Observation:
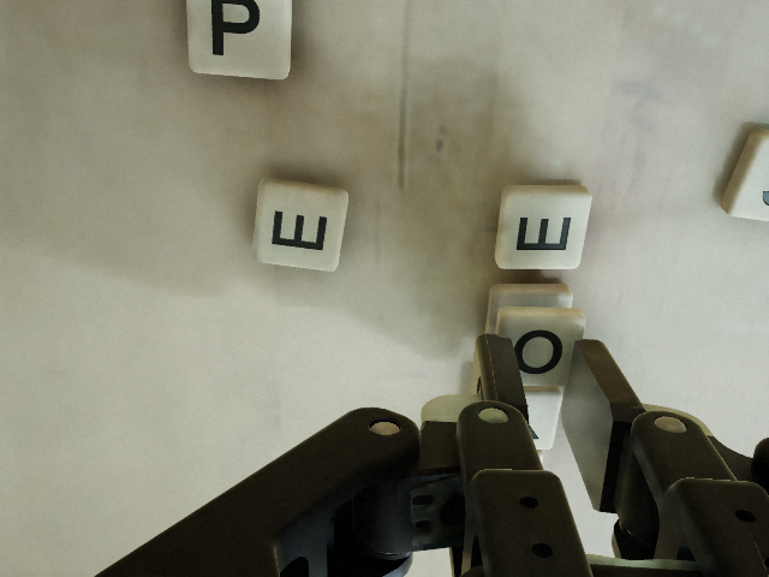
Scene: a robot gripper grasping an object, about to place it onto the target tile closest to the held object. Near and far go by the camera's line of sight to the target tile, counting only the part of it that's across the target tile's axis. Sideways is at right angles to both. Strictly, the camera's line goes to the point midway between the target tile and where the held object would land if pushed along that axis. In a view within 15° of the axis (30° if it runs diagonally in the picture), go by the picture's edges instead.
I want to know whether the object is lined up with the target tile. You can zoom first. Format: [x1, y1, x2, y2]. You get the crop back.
[430, 240, 600, 410]
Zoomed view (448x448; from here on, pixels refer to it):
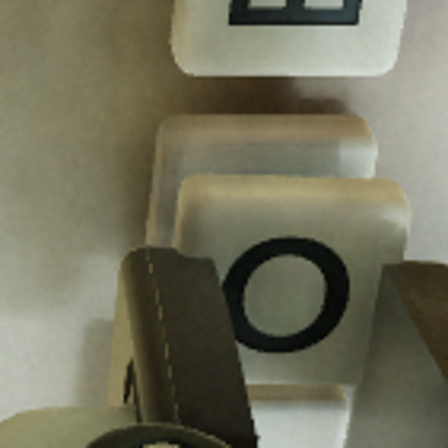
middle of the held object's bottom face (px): [278, 269]
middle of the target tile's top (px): [262, 230]
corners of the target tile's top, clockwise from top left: [166, 138], [384, 138], [352, 316], [145, 317]
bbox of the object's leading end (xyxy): [158, 171, 405, 363]
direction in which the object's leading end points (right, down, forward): [0.00, -0.47, 0.88]
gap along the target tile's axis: 6.2 mm
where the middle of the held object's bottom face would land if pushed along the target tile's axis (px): [263, 230]
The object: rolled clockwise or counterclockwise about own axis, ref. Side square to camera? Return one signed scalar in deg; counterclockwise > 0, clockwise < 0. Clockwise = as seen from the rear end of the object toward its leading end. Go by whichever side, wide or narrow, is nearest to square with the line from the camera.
-22
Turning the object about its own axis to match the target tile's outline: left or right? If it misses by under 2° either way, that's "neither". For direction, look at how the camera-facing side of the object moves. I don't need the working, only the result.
neither
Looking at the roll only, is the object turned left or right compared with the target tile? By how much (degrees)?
0°
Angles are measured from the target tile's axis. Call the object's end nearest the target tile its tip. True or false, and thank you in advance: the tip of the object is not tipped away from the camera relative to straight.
False
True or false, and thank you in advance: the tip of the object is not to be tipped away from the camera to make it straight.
True
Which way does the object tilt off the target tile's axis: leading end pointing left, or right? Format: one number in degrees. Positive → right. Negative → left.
1
